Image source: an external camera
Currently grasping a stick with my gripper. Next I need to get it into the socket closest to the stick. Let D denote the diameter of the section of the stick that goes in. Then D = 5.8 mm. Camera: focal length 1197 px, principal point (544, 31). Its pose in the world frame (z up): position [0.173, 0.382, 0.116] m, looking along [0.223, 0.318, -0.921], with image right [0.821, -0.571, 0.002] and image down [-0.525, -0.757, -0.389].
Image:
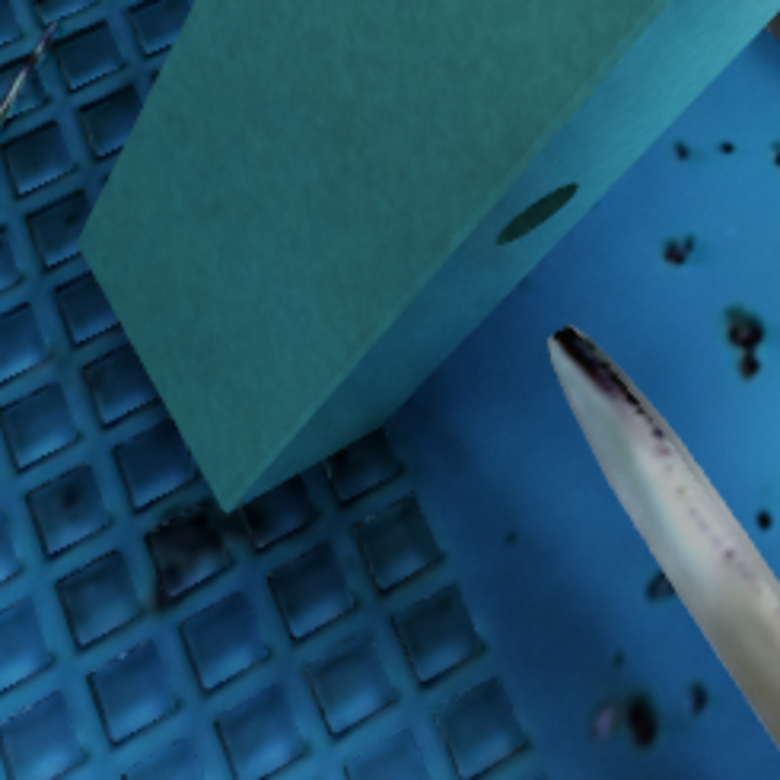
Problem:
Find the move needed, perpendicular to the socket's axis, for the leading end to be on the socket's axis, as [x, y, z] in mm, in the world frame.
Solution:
[2.3, 0.0, 9.1]

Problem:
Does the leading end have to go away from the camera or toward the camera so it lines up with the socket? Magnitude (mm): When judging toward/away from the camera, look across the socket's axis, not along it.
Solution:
toward, 9 mm

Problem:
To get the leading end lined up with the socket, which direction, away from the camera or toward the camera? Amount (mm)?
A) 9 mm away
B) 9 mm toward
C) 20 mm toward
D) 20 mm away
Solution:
B

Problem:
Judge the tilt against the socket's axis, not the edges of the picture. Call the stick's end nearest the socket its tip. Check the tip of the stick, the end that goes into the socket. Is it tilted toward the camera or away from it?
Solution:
Toward the camera

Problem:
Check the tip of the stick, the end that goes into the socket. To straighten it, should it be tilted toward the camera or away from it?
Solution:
Away from it

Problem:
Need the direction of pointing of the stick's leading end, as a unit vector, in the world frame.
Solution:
[0.01, 0.99, 0.12]

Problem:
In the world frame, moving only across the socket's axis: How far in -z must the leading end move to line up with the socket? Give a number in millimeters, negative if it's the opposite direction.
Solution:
-9

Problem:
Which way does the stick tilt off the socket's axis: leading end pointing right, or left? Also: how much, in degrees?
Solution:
right, 1°

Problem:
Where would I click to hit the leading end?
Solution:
(558, 330)

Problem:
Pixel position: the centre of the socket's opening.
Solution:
(537, 214)

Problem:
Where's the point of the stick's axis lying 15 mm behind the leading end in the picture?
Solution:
(681, 518)

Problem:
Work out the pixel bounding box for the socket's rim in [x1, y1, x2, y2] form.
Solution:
[495, 182, 578, 244]

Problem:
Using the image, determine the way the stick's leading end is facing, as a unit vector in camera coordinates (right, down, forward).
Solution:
[-0.56, -0.80, 0.20]

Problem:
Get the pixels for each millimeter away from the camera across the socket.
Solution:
3.1

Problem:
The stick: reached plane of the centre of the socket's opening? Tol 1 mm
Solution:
no

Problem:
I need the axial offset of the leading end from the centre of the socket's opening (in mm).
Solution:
6 mm

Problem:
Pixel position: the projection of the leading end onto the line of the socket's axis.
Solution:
(589, 287)

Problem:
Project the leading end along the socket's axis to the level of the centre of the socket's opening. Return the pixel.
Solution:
(511, 263)
